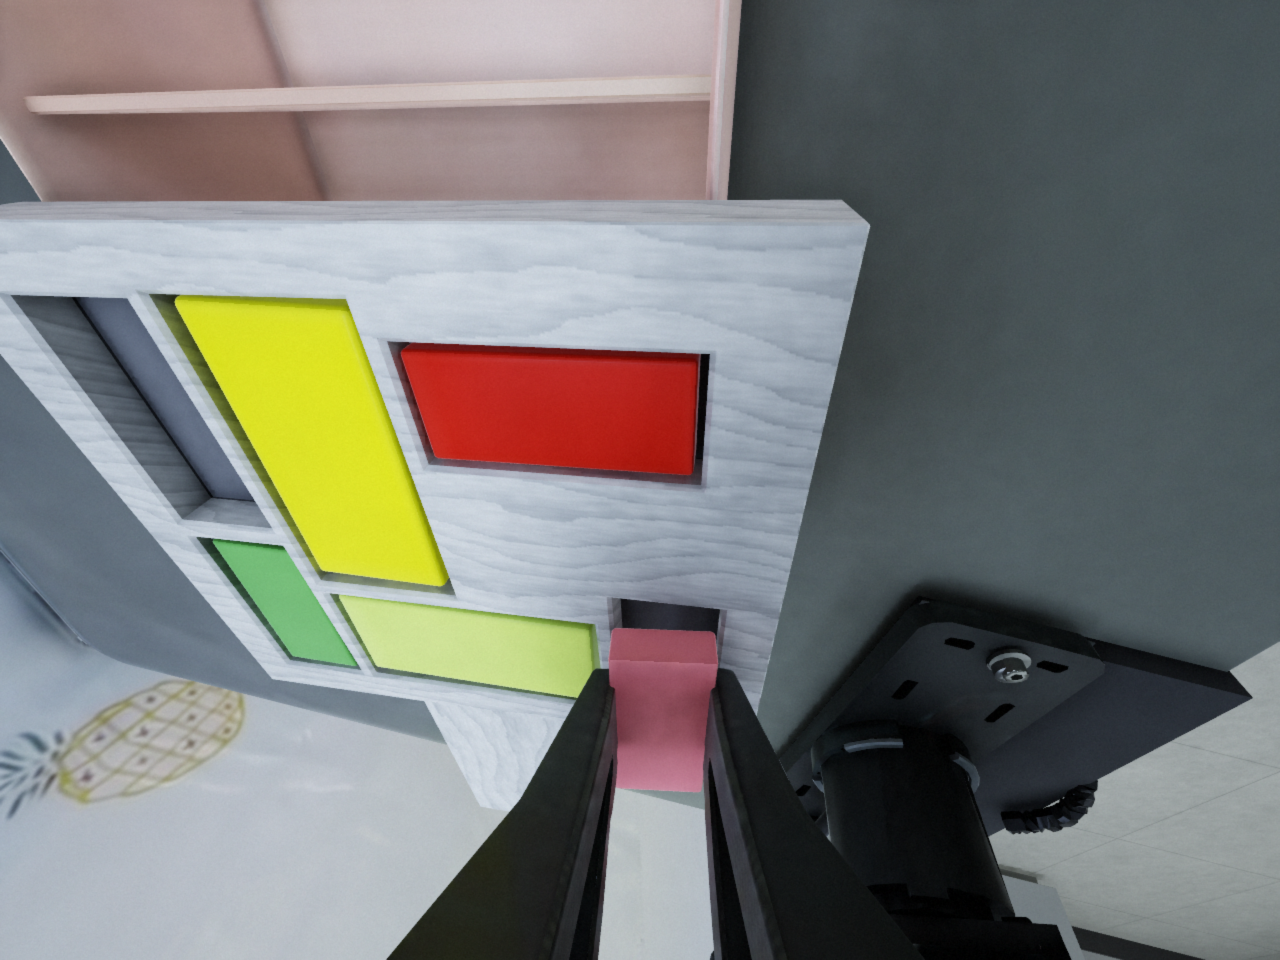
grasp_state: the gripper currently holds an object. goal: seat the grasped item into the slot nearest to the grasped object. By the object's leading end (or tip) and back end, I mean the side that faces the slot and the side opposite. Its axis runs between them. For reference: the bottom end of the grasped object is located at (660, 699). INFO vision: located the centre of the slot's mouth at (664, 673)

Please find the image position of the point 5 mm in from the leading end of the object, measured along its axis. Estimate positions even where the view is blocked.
(660, 722)

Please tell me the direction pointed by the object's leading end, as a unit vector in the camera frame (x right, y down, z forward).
[0.05, -0.53, 0.85]

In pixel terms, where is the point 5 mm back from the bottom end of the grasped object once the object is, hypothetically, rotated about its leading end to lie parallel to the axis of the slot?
(657, 723)

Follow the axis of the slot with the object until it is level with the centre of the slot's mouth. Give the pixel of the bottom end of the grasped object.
(664, 673)

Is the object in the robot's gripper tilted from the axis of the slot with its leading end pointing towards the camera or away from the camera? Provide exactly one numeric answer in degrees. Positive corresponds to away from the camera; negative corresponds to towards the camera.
5

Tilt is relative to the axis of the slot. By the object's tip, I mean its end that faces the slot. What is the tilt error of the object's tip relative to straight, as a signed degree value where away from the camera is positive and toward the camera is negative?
+5°

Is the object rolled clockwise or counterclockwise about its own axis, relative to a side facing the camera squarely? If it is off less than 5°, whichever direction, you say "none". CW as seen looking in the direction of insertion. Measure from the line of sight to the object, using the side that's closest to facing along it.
none

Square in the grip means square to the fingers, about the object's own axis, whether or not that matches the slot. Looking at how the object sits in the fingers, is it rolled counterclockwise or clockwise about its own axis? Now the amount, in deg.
0°

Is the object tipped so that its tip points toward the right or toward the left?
Its tip points toward the left.
